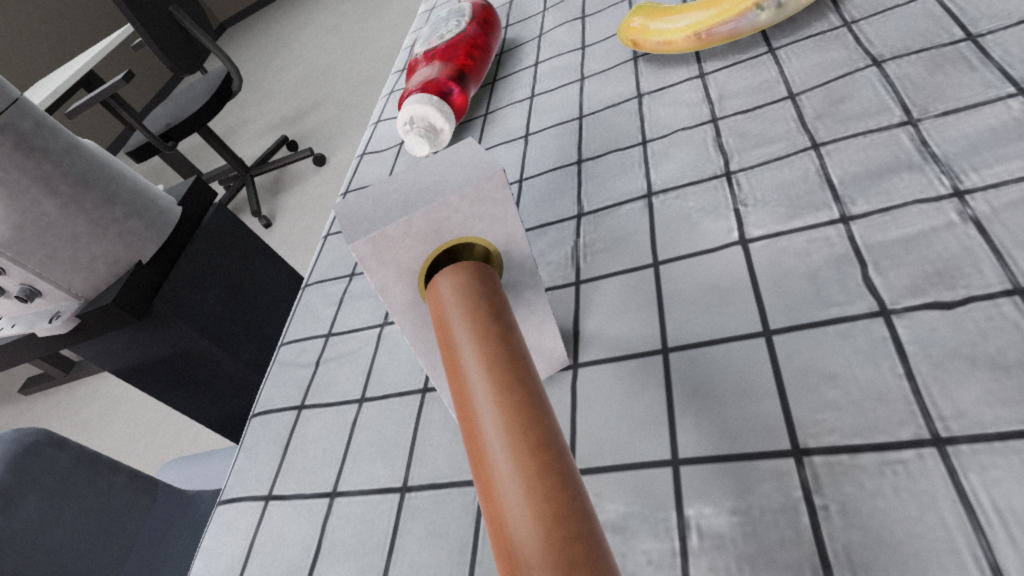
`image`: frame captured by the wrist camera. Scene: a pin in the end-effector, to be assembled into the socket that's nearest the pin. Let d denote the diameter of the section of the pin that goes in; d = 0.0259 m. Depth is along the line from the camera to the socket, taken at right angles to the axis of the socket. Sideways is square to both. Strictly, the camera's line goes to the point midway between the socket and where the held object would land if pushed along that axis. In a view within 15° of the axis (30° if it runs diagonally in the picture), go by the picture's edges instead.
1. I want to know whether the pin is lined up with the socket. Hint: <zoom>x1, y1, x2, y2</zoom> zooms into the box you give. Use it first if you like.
<zoom>320, 220, 650, 550</zoom>
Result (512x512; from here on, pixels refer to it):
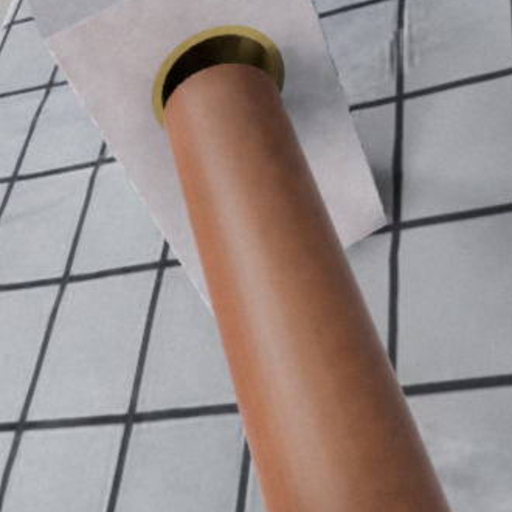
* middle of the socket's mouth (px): (220, 87)
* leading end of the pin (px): (221, 106)
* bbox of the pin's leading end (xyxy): [162, 60, 277, 148]
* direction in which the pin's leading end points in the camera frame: [-0.29, -0.66, 0.69]
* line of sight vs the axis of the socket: 38°
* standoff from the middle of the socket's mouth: 3 mm
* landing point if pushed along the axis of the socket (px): (216, 98)
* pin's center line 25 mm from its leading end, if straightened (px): (263, 173)

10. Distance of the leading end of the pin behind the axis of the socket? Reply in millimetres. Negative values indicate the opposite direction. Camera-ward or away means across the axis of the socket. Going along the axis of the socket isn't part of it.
+2

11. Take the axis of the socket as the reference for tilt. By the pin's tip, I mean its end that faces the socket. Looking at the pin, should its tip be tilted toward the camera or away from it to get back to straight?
away
